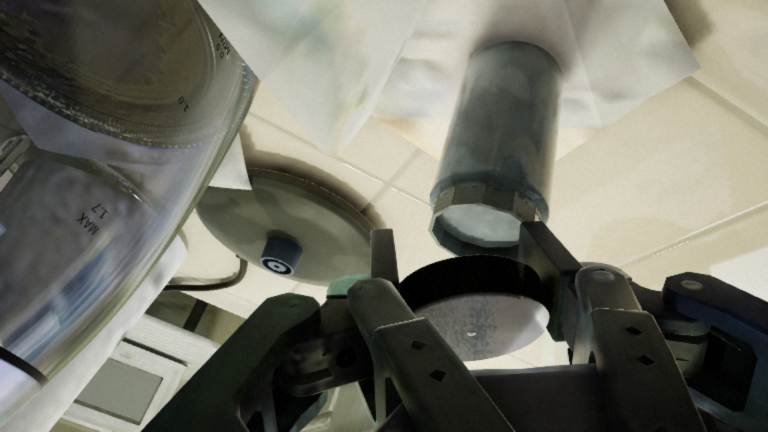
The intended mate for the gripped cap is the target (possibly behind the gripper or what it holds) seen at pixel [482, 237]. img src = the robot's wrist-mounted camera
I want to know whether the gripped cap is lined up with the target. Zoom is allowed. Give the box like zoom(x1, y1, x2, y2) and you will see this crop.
zoom(300, 70, 580, 350)
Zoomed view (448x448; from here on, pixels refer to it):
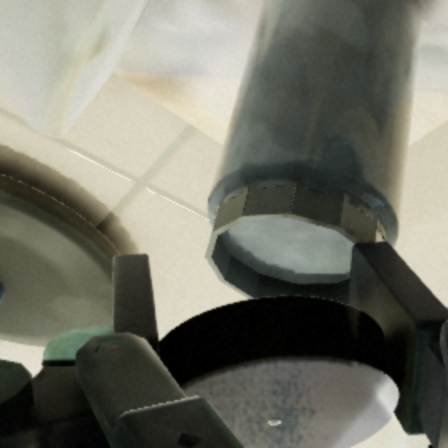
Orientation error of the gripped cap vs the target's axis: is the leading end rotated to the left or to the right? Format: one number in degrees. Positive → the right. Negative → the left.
-18
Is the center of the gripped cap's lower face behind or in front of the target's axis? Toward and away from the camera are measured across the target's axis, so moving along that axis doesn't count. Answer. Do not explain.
in front
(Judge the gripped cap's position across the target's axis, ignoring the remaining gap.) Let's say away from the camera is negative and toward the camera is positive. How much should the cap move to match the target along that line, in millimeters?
-10.7 mm
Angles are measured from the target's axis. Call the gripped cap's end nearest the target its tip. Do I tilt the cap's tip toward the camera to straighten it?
Yes.
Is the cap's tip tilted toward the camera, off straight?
No.
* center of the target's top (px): [291, 267]
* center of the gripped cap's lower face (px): [265, 360]
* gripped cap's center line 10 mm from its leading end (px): [273, 409]
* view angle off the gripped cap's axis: 62°
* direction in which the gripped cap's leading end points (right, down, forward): [-0.04, -0.79, 0.62]
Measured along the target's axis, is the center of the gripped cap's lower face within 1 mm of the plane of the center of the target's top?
no
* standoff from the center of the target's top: 28.4 mm
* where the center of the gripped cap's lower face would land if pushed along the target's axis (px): [289, 238]
